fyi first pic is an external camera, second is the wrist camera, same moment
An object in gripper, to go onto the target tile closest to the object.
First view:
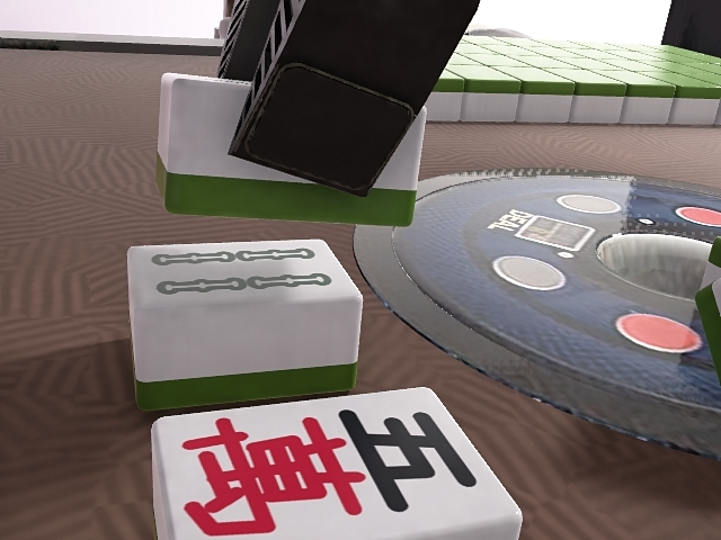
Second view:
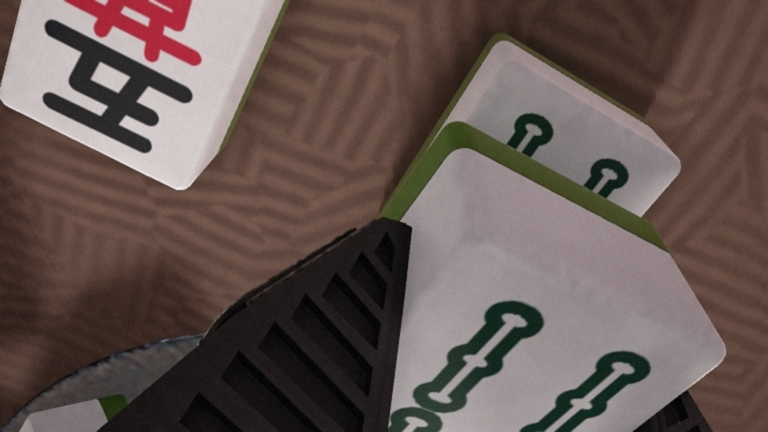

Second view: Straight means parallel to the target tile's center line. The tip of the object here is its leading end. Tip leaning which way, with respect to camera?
Toward the camera.
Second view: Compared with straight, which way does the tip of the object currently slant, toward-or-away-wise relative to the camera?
Toward the camera
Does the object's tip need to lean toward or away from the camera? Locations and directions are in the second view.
It needs to lean away from the camera.
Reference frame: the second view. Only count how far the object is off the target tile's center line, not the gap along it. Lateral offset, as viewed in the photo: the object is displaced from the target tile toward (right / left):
Left
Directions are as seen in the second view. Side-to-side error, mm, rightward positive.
-10.3 mm
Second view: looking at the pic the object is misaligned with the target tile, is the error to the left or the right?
to the left
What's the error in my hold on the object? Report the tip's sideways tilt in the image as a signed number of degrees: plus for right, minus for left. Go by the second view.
-4°
